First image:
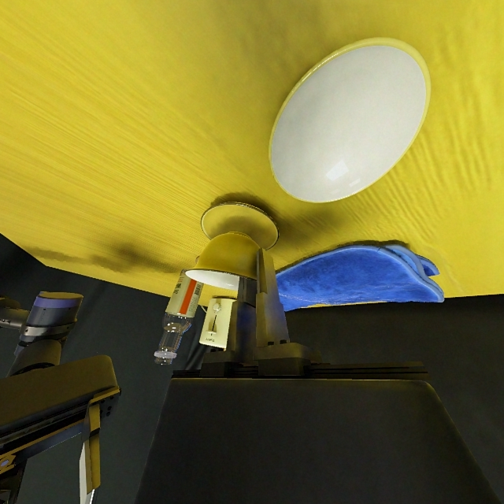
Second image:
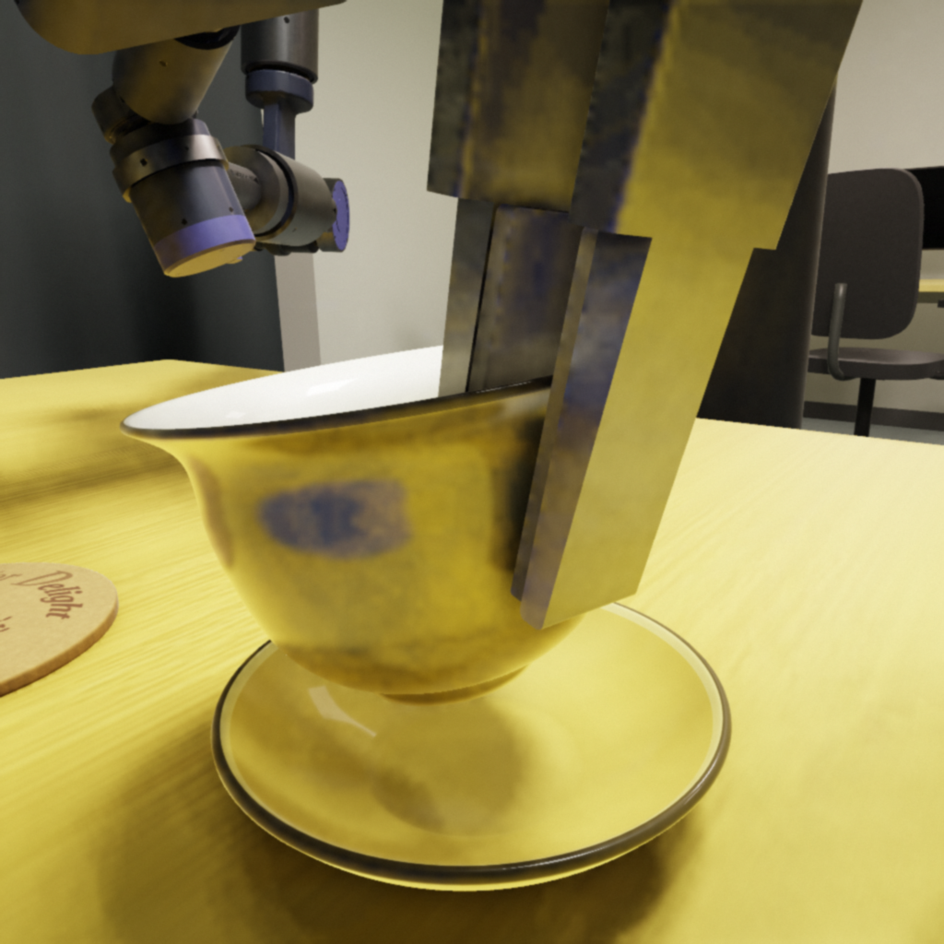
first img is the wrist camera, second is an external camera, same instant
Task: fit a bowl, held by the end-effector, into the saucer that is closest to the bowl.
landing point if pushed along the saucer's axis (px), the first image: (239, 235)
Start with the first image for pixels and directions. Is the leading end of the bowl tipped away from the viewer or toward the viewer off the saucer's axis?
toward
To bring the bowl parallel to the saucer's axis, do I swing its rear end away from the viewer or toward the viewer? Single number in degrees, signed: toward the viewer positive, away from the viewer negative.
8
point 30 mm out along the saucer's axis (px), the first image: (234, 255)
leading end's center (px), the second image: (450, 658)
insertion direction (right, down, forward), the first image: [0.14, -0.85, 0.50]
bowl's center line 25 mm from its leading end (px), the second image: (429, 535)
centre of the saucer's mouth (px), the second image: (470, 680)
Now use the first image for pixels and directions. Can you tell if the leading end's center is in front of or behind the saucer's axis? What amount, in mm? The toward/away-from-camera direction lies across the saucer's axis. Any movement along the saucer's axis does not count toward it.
3.8 mm behind
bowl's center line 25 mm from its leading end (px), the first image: (234, 257)
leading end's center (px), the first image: (238, 238)
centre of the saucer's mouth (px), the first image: (239, 234)
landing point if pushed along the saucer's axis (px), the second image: (450, 678)
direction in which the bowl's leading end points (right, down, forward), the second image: [0.15, 0.96, 0.23]
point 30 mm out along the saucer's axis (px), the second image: (466, 532)
